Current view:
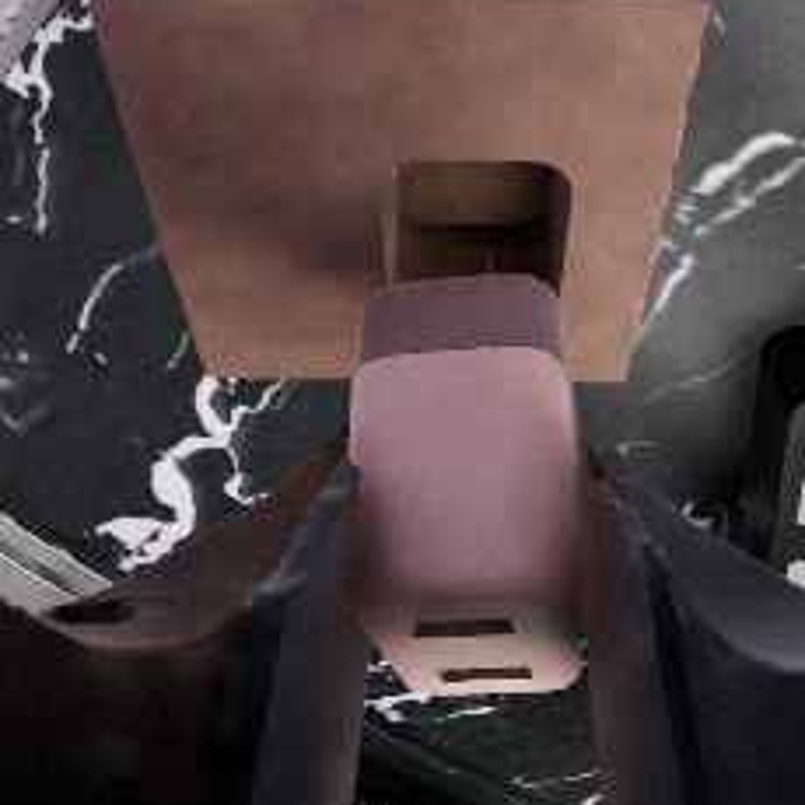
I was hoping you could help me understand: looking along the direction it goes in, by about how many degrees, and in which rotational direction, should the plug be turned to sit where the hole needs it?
10.1° clockwise
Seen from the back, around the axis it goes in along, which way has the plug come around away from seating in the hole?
Counterclockwise
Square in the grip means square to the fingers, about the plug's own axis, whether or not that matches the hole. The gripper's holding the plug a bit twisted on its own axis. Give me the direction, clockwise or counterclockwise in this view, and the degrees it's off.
Counterclockwise, 8.0°
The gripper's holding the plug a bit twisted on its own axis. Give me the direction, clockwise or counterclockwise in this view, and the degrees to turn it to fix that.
Clockwise, 8.0°
